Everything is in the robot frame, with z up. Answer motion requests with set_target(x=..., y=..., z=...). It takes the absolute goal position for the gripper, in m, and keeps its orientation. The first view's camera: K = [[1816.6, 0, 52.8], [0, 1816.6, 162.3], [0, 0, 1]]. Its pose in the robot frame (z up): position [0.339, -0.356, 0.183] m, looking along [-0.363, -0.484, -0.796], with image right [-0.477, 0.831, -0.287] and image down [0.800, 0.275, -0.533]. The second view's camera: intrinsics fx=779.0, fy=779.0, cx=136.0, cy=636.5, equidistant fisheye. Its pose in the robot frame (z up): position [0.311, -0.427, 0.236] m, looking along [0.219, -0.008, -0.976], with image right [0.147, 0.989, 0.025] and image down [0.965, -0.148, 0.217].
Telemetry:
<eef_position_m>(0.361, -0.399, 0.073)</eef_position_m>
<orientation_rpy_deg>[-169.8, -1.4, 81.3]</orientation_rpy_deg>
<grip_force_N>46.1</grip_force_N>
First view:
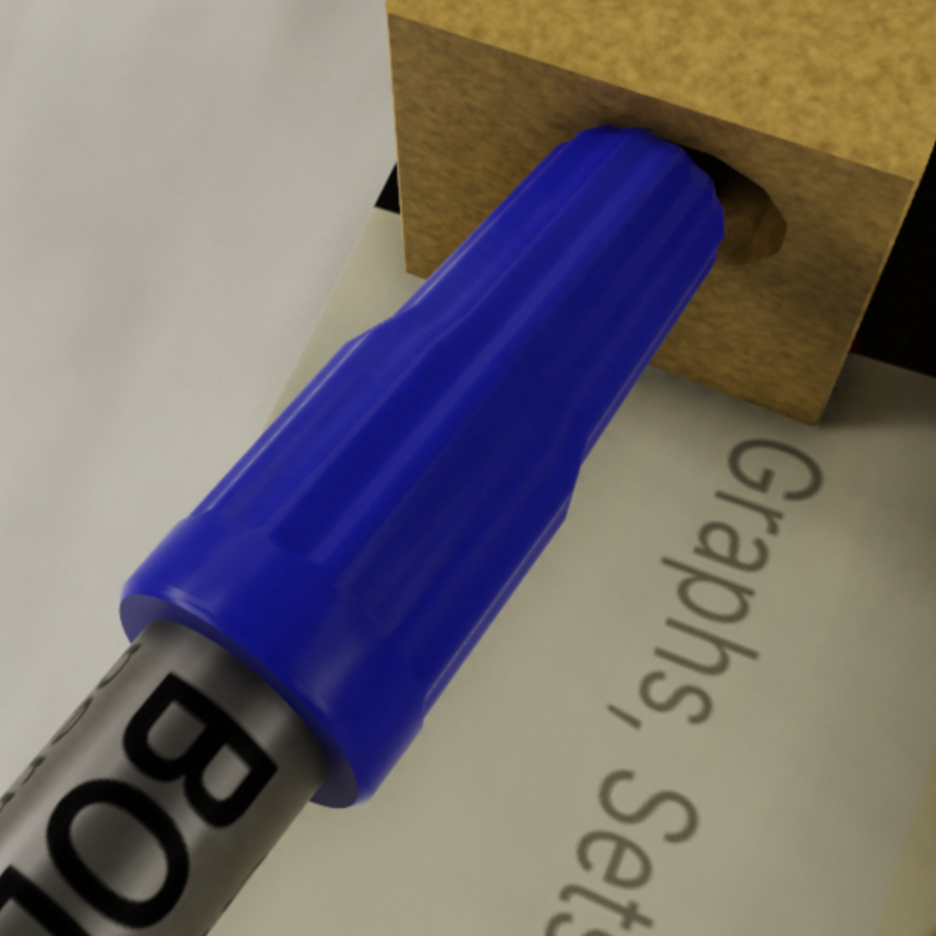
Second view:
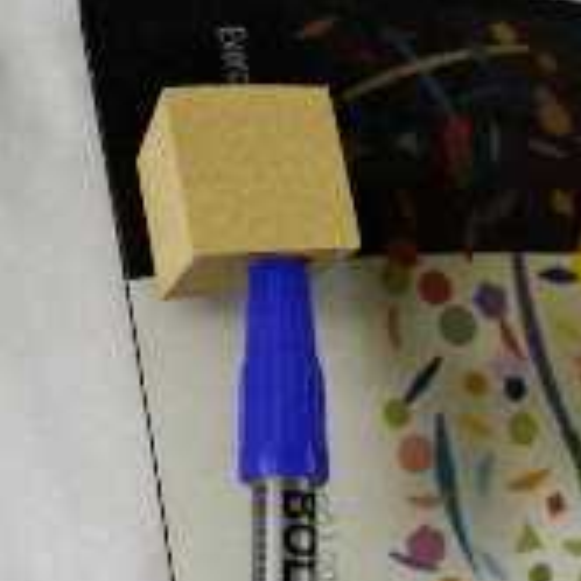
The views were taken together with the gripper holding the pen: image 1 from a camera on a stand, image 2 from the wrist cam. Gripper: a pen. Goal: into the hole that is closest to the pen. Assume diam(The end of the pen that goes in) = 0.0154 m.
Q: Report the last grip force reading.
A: 46.1 N
